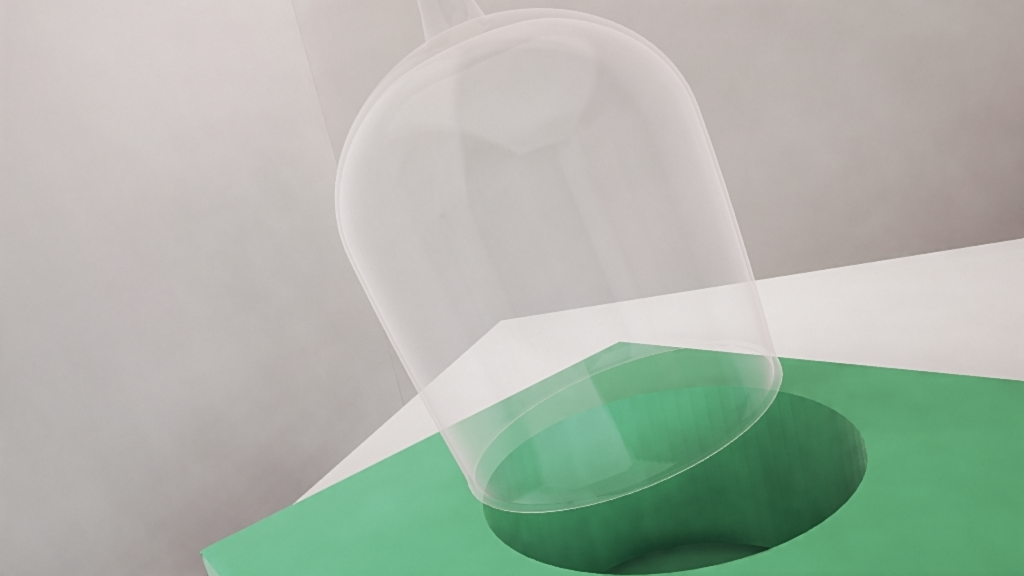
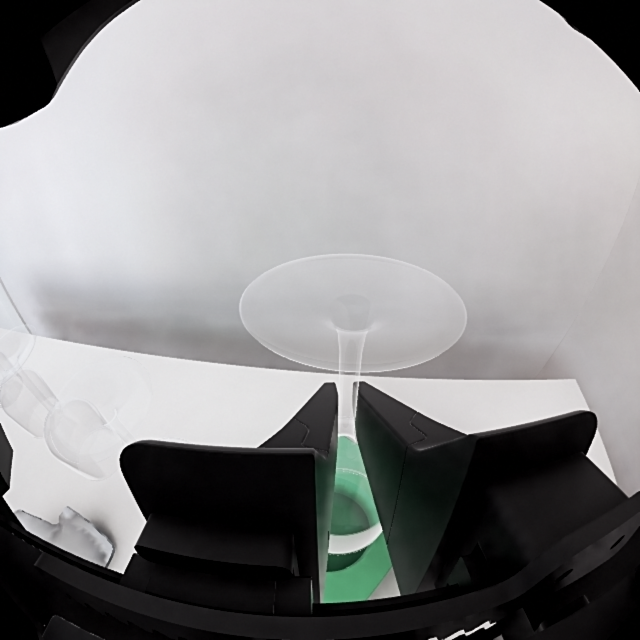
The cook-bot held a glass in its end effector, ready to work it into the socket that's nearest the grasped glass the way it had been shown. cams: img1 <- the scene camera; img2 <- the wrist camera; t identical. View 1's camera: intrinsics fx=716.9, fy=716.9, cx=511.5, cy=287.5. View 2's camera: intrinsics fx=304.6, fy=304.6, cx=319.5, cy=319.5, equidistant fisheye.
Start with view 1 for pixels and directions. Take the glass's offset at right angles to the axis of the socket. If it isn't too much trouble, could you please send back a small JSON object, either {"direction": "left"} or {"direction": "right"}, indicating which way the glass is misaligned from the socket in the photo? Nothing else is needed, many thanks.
{"direction": "left"}
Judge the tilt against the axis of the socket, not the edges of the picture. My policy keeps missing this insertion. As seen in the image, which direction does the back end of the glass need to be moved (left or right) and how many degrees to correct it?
Right, 9 degrees
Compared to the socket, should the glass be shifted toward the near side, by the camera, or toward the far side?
Toward the near side, 6.9 mm.
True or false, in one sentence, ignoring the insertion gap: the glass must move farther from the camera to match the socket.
False, it must not move farther from the camera.
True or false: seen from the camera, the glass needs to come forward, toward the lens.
True
